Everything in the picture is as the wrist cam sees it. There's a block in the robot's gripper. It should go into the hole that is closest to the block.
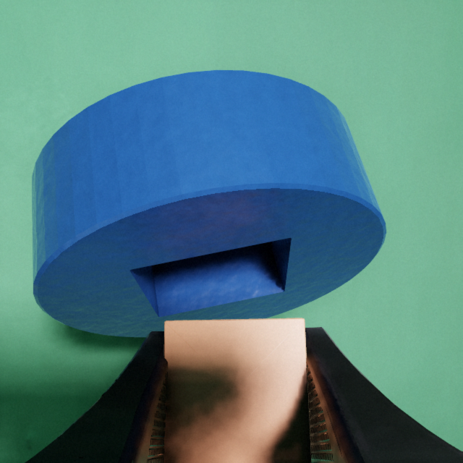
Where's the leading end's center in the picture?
x=236, y=320

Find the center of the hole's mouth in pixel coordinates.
x=217, y=282

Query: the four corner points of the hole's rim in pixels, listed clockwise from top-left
x=129, y=269, x=291, y=237, x=284, y=291, x=158, y=317

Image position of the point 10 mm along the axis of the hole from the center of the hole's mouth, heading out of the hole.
x=224, y=319

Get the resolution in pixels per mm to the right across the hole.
4.0

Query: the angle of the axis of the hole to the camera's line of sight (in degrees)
69°

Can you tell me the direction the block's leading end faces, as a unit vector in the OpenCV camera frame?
[-0.02, -0.98, 0.20]

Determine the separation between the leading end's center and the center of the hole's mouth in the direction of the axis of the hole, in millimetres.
10.3 mm

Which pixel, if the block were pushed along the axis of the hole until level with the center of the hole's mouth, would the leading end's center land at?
x=228, y=282

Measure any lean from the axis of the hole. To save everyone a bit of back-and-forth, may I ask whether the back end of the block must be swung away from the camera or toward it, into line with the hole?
Toward

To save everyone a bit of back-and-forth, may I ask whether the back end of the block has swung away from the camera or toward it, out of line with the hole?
Away

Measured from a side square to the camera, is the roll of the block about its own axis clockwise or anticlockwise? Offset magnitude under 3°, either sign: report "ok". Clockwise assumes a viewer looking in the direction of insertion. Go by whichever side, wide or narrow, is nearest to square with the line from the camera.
ok

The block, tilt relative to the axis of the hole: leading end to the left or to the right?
right

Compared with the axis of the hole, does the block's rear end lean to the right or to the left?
left

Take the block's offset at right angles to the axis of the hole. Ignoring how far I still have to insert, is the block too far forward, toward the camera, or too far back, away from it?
It's too far back.

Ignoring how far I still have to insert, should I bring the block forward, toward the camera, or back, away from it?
I should bring it forward.

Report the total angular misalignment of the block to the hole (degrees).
18°
